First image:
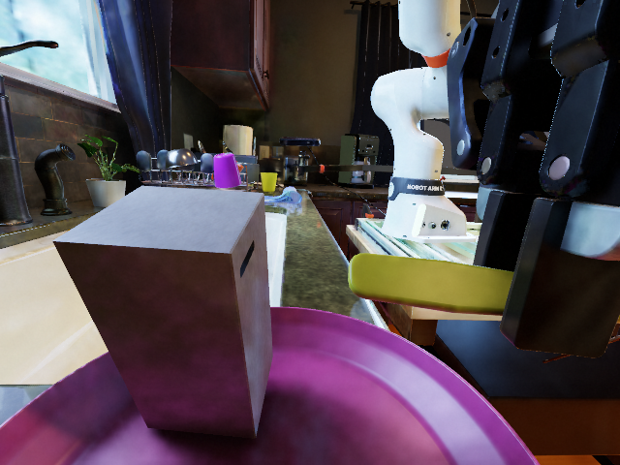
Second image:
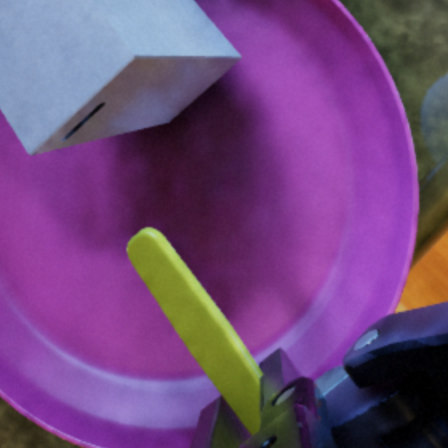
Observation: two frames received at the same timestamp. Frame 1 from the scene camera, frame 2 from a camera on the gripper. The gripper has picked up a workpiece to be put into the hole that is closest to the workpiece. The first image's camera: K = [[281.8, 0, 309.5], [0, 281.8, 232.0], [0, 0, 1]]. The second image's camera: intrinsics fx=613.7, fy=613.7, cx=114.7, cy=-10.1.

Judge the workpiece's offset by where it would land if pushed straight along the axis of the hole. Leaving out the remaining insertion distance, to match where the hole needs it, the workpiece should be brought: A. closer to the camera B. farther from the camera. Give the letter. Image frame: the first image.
B

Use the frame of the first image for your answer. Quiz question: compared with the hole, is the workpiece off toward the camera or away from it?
Toward it

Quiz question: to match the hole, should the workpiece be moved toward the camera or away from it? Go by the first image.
Away from it

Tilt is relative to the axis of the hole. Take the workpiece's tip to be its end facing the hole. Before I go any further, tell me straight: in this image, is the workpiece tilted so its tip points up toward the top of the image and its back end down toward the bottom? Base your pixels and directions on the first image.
Yes

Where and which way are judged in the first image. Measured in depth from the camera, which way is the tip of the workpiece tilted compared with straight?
Toward the camera

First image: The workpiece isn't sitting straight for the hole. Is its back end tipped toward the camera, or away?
Away

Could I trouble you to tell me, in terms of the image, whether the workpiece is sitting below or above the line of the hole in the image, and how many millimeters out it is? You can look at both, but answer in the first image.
Below, 2.4 mm

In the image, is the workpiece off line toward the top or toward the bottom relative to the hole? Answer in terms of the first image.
Toward the bottom
